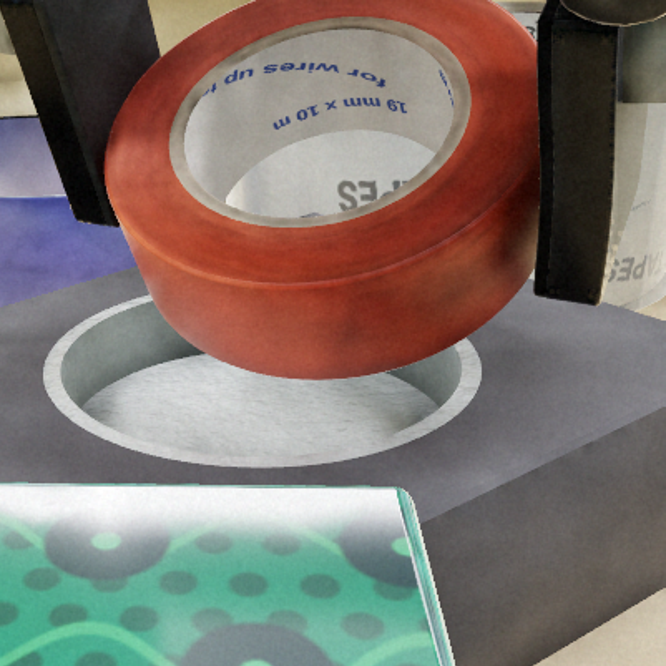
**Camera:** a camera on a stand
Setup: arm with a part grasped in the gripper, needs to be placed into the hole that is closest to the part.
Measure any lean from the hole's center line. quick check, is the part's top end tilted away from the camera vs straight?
no
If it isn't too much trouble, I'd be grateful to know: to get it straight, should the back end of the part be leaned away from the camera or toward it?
Away
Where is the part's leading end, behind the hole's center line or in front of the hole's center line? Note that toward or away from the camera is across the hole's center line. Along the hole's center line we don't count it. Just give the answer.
Behind
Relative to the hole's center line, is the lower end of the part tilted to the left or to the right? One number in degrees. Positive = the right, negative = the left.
9
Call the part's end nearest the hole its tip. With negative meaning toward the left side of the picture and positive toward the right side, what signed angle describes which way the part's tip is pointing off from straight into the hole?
+9°
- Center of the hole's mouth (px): x=253, y=357
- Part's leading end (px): x=334, y=218
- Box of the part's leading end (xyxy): [143, 79, 553, 382]
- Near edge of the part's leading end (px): x=358, y=380
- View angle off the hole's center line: 64°
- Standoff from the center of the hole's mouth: 18.5 mm
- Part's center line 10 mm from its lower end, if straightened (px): x=336, y=145
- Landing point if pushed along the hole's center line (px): x=331, y=342
